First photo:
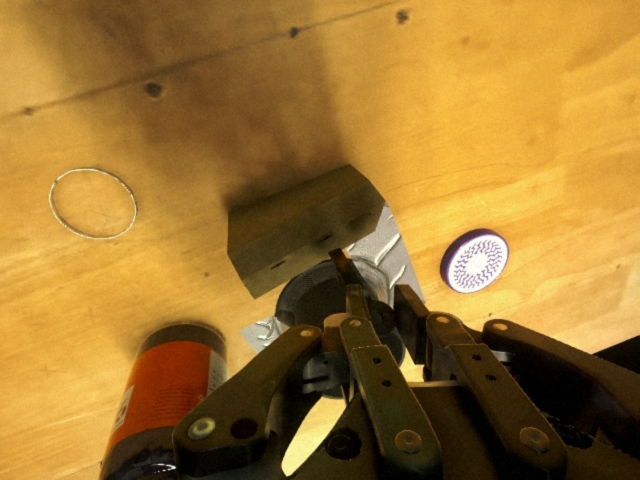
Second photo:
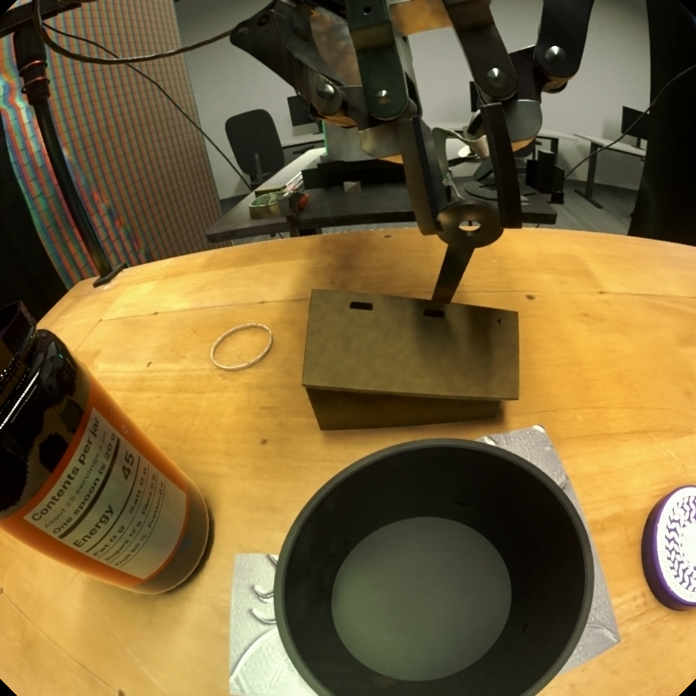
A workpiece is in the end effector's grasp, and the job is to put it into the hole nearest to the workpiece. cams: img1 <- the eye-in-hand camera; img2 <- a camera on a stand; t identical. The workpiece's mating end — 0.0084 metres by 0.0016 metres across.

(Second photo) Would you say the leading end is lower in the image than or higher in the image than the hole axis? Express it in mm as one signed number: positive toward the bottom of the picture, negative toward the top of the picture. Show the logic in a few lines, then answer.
Leading end at [440, 301], hole at [434, 313]
Gap along the axis ≈ 9.6 mm
Pushed straight in, it lands at [433, 308]
Its miss has a component of 5.1 px toward the top of the picture
Scale that way ≈ 2.16 px/mm
Offset = 5.1 / 2.16 = 2.4 mm
=> -2.4
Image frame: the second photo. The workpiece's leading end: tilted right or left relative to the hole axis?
Right
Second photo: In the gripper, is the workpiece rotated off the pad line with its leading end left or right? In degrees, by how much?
24° left
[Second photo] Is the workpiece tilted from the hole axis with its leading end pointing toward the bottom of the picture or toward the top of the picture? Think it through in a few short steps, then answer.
Leading end at [440, 301]
50 mm back along its center line: [472, 219]
If it were straight, that would be at [491, 248]
The difference has a component of 30.5 px toward the top of the picture
At about 3.03 px/mm, that's 30.5 / 3.03 = 10.1 mm
Its back end leans asin(10.1 / 50) = 12° that way, so its leading end points toward the bottom of the picture
=> Down
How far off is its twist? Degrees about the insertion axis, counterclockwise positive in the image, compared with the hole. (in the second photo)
-6
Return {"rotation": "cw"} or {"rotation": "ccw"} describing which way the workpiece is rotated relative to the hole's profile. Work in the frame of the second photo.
{"rotation": "cw"}
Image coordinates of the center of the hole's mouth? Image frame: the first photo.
[325, 238]
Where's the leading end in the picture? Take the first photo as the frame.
[333, 249]
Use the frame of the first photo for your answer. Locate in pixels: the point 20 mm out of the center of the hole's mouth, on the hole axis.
[343, 265]
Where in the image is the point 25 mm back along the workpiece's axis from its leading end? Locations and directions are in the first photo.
[354, 283]
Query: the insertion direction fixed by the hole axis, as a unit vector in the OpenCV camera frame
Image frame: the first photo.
[-0.52, -0.78, 0.35]
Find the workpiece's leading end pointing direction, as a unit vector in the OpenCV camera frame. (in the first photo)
[-0.43, -0.72, 0.54]
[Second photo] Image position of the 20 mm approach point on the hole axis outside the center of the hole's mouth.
[448, 299]
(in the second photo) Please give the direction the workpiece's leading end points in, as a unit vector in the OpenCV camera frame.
[0.04, 0.37, 0.93]
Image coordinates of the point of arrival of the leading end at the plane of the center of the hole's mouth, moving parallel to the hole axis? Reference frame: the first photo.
[325, 237]
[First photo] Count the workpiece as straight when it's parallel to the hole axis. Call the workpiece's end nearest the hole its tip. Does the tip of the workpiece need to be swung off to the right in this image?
No.
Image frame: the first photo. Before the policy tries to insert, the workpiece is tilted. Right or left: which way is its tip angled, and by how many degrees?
Right, 2 degrees
